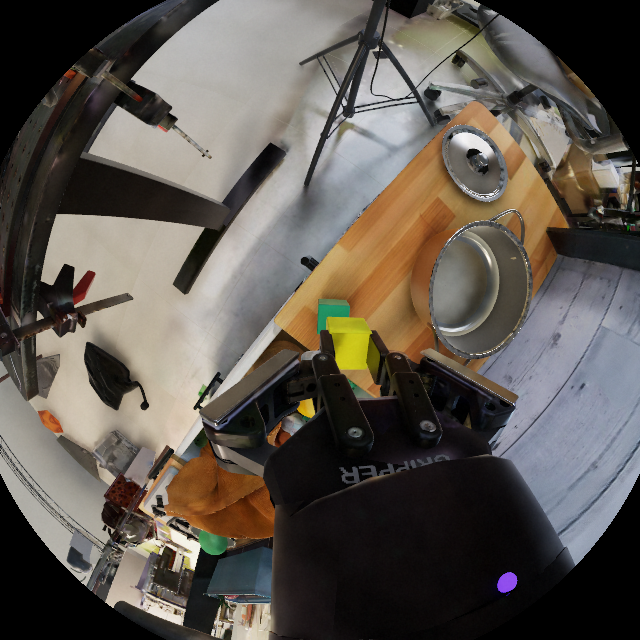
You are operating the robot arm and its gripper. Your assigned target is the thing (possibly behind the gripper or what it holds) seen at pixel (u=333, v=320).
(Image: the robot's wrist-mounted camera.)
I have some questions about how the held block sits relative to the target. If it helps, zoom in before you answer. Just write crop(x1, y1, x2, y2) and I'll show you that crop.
crop(290, 280, 390, 380)
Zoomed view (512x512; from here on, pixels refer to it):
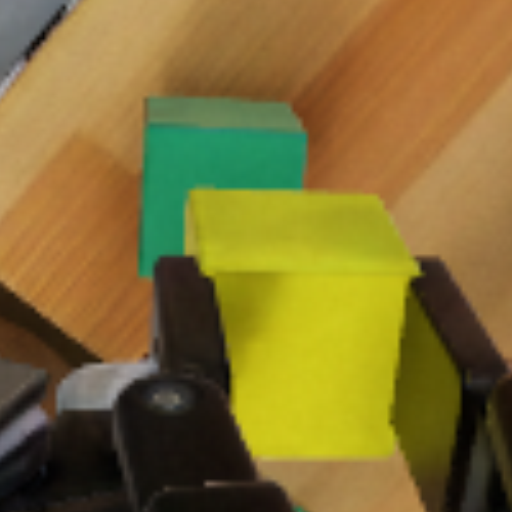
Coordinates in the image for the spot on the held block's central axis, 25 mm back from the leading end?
(299, 354)
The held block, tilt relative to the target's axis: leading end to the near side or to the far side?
near side
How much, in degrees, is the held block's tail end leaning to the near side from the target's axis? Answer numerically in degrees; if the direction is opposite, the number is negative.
-5.7
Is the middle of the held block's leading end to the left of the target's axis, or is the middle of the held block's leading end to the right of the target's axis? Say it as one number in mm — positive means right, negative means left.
5.6
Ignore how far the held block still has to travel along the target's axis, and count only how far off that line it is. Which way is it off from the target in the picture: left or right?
Right
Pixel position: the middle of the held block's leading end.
(276, 277)
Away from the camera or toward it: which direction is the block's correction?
Toward the camera.
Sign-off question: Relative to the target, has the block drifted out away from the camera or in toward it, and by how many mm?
Out away from the camera, 2.6 mm
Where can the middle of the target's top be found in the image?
(222, 207)
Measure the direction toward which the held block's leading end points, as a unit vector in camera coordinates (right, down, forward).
[-0.04, -0.36, 0.93]
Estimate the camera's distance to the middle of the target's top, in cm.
22.7 cm
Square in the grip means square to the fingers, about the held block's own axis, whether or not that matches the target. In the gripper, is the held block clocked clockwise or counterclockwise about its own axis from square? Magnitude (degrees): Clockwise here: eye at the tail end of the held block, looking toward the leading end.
clockwise, 0.9°
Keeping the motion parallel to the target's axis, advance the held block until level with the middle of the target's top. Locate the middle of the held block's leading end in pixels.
(255, 212)
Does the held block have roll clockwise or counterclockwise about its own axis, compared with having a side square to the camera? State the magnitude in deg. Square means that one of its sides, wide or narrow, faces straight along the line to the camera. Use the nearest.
clockwise, 20.2°
